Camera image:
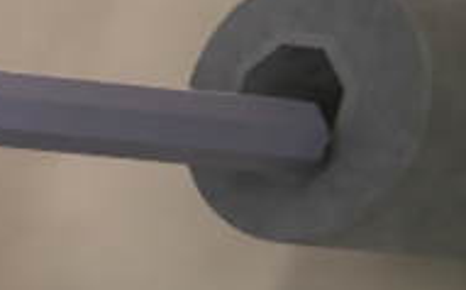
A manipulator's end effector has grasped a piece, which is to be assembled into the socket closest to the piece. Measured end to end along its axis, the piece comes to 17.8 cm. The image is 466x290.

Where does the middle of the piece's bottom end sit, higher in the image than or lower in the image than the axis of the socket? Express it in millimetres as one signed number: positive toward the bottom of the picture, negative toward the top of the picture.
2.8
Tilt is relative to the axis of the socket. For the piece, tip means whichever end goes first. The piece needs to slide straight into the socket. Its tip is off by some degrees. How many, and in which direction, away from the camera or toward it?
4 degrees, toward the camera.
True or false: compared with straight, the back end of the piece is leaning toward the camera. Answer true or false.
false
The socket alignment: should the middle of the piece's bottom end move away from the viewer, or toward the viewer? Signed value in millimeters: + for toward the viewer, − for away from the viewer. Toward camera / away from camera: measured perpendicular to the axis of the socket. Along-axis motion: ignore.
-4.1
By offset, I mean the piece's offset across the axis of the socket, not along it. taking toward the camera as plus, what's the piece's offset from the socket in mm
+4.1 mm
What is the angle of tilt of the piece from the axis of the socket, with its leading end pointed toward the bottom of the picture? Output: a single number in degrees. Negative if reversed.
-1
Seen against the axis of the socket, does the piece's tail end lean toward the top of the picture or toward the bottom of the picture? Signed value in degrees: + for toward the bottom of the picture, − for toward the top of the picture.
1
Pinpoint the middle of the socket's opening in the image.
[284, 105]
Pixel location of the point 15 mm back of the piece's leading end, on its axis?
[151, 122]
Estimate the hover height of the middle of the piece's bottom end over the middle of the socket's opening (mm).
1.4
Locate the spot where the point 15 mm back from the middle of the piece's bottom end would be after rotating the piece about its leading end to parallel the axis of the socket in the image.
[160, 120]
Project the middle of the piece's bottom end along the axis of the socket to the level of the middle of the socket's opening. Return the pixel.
[314, 139]
